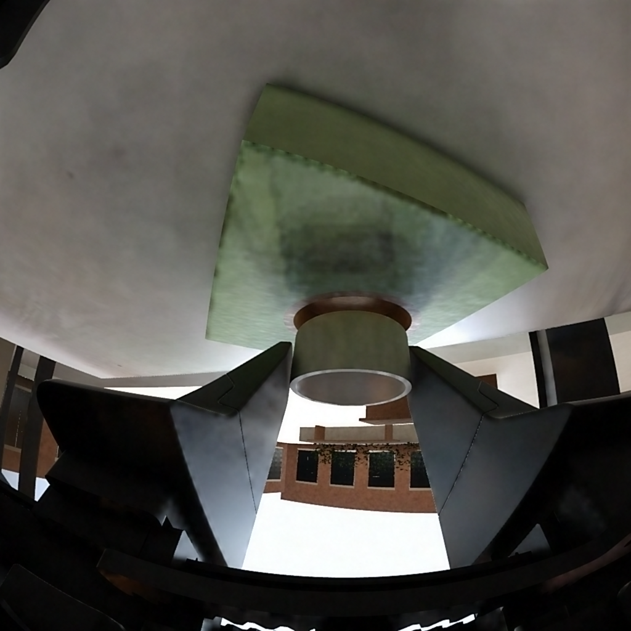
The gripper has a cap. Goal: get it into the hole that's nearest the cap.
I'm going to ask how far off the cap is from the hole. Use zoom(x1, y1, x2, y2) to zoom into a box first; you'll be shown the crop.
zoom(190, 230, 440, 480)
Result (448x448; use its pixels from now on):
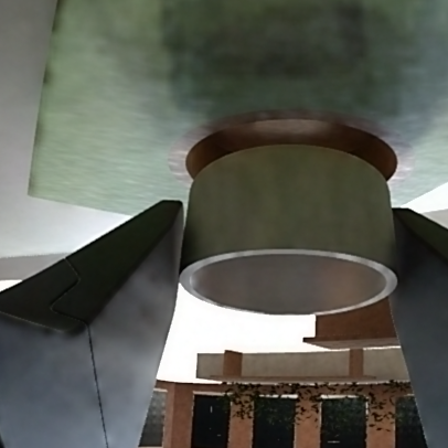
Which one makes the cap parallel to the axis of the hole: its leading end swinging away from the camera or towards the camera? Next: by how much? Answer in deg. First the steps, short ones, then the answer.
Leading end at (290, 191)
10 mm back along its center line: (289, 240)
If it were straight, that would be at (289, 241)
The difference has a component of 1.4 px towards the camera
At about 1.55 px/mm, that's 1.4 / 1.55 = 0.9 mm
Its back end leans asin(0.9 / 10) = 5° that way, so its leading end points away from the camera
So: towards, 5°
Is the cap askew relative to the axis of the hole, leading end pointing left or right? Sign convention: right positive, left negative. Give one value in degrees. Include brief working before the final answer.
Leading end at (290, 191)
10 mm back along its center line: (289, 240)
If it were straight, that would be at (289, 241)
The difference has a component of 0.0 px right
At about 5.45 px/mm, that's 0.0 / 5.45 = 0.0 mm
Its back end leans asin(0.0 / 10) = 0° that way
So: 0
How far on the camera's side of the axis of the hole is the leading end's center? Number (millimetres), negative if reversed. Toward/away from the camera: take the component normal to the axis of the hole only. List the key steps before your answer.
Leading end at (290, 191), hole at (291, 171)
Gap along the axis ≈ 4.0 mm
Pushed straight in, it lands at (290, 171)
Its miss has a component of 0.2 px away from the camera
Scale that way ≈ 2.06 px/mm
Offset = 0.2 / 2.06 = 0.1 mm
So: -0.1
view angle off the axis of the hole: 67°
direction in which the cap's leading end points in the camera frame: [0.07, -0.86, 0.50]
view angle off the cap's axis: 63°
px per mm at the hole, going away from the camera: 2.1
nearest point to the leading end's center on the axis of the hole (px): (291, 191)
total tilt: 5°
